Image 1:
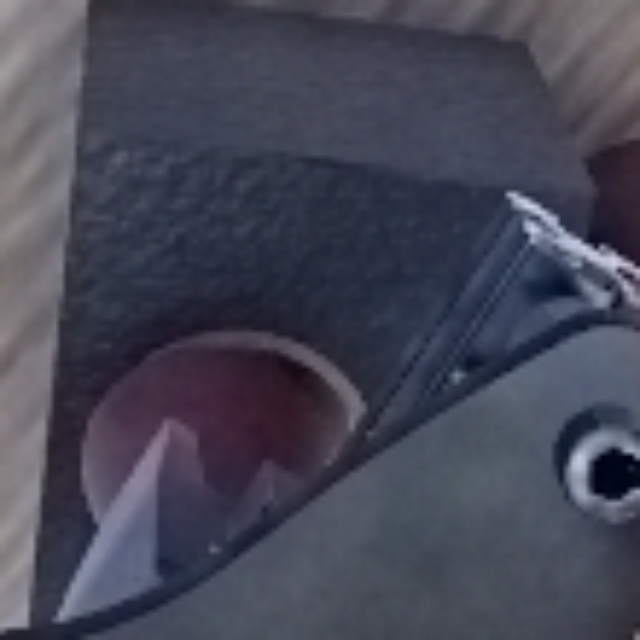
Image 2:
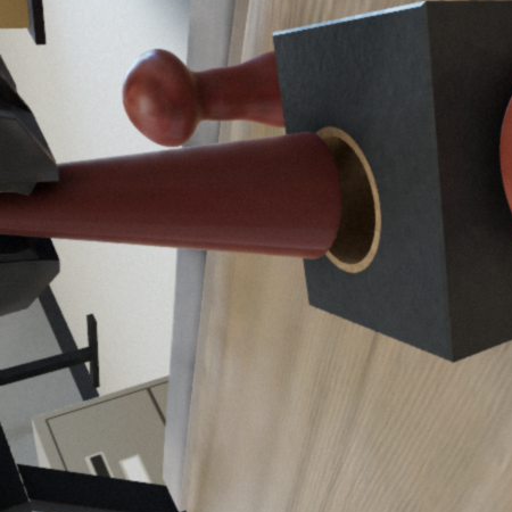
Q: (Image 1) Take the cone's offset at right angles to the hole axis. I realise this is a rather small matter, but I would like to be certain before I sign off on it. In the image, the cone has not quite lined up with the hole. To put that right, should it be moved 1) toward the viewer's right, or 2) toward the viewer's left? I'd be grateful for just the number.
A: 1
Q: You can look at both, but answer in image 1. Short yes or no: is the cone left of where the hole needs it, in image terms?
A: Yes
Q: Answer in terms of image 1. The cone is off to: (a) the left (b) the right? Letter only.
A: a
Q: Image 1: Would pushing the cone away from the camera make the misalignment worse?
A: No
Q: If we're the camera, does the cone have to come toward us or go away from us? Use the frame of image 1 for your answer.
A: away from us
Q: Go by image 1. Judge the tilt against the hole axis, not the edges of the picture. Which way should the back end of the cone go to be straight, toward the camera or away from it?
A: Away from the camera, by 8°.
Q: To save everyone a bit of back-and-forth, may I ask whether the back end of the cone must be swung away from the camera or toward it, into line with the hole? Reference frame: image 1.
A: Away
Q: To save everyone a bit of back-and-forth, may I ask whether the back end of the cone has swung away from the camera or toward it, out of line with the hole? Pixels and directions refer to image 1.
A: Toward
